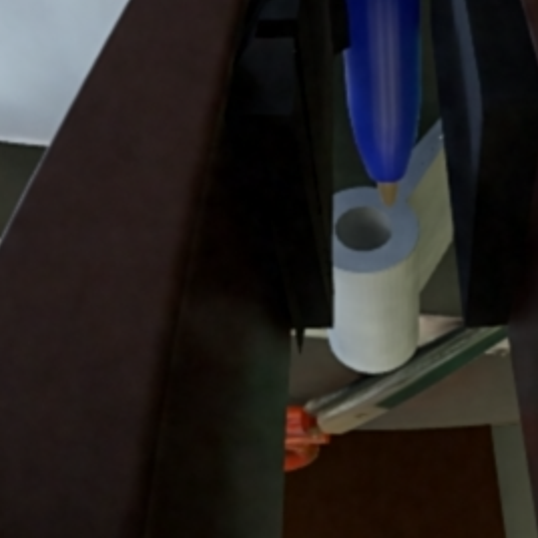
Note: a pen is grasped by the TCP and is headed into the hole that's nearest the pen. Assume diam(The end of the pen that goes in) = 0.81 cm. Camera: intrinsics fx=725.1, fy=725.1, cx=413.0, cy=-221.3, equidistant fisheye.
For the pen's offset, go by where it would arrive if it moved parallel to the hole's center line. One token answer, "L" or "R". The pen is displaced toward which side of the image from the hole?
R
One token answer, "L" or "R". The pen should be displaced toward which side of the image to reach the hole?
L
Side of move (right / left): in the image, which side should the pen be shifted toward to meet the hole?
Left
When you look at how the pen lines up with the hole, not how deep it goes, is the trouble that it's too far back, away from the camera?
No
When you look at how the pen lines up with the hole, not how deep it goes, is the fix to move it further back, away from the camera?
Yes
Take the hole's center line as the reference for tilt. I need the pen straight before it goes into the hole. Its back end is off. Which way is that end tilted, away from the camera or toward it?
Away from the camera.
